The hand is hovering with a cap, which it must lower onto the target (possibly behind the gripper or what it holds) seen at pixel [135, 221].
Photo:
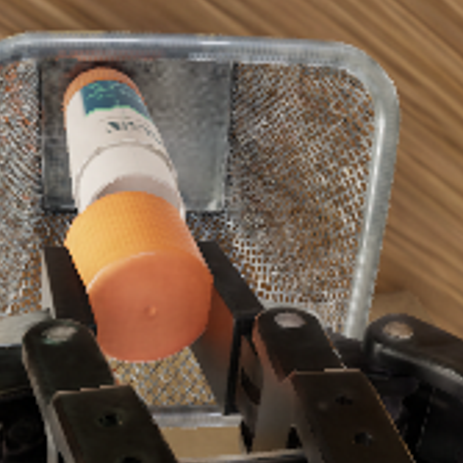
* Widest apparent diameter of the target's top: 103 px
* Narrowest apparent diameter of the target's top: 94 px
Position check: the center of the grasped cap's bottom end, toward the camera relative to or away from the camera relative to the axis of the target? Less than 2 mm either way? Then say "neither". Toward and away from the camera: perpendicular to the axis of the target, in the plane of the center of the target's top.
neither
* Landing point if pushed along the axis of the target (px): [121, 227]
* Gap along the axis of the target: 11 mm
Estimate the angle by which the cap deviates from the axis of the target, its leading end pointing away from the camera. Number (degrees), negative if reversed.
-6
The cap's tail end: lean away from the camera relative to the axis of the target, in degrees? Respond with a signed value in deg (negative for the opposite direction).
6
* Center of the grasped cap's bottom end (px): [126, 247]
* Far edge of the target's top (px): [146, 266]
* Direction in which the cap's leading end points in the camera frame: [-0.08, -0.50, 0.86]
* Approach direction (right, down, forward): [0.01, -0.43, 0.90]
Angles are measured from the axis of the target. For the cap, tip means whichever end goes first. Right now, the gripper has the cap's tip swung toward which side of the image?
Left
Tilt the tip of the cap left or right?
Right
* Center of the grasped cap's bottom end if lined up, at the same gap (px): [140, 241]
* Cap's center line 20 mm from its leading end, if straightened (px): [137, 291]
